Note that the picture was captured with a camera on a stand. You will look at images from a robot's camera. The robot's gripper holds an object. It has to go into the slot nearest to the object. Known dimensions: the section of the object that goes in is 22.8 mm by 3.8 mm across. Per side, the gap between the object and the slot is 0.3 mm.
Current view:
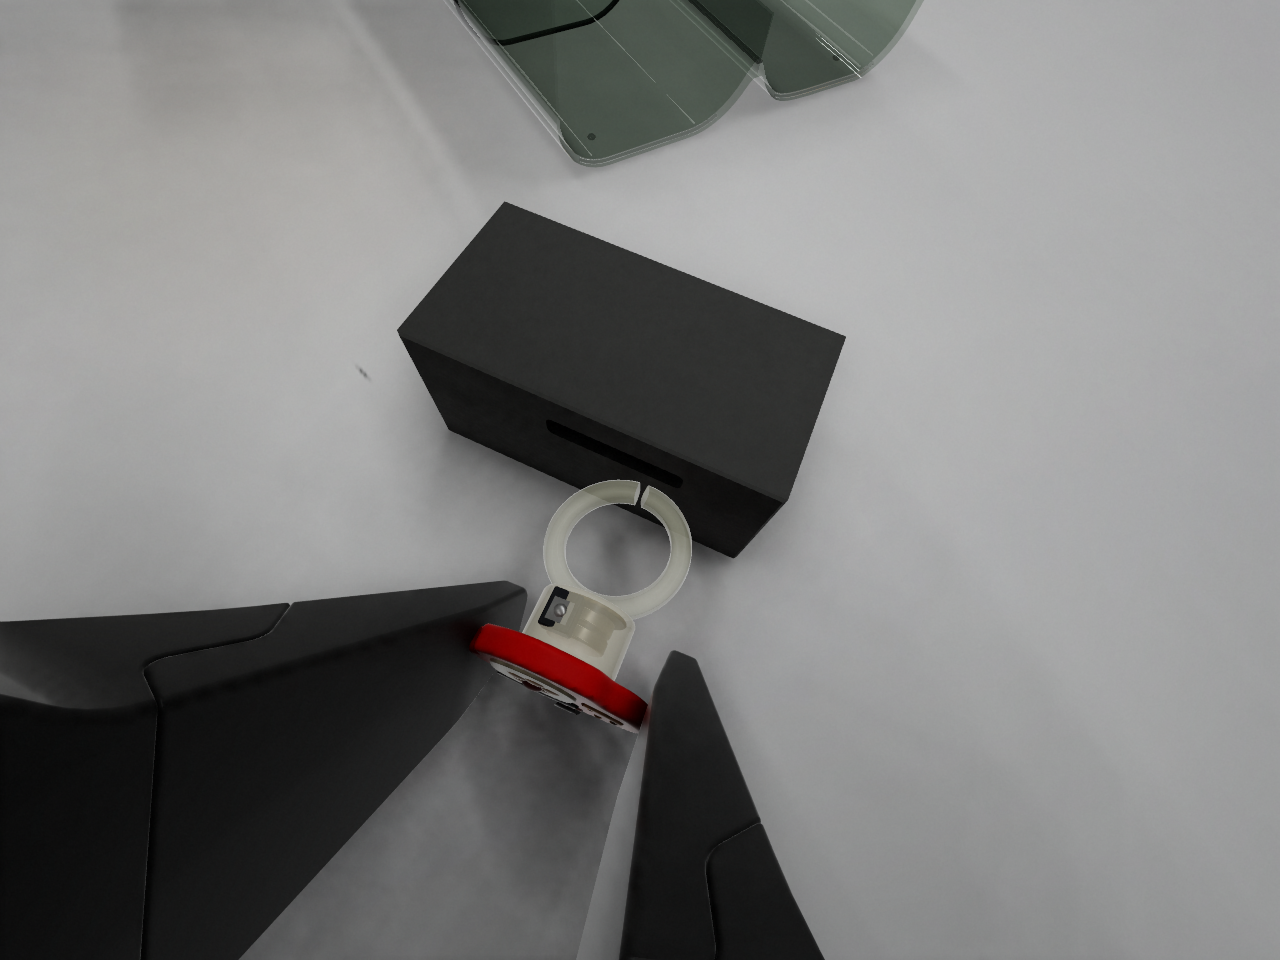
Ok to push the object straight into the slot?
No. Tilt the object's rear end 5° away from the camera, pivoting on its leading end. Twist it 8° clockwise, as seen from its rear end. Move the object 6.9 mm left and 5.1 mm toward the camera. Then guide it straight in.
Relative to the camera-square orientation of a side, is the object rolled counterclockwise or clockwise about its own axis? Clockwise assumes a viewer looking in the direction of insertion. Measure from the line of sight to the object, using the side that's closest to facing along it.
Counterclockwise
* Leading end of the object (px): (644, 487)
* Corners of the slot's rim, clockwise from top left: (545, 417), (684, 478), (680, 490), (547, 431)
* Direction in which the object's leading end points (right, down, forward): [0.37, -0.80, 0.47]
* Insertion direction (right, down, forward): [0.41, -0.82, 0.39]
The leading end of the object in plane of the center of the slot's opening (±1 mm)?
Yes
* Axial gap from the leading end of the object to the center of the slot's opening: 0.4 mm
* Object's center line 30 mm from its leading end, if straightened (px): (559, 661)
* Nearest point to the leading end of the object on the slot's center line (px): (612, 456)
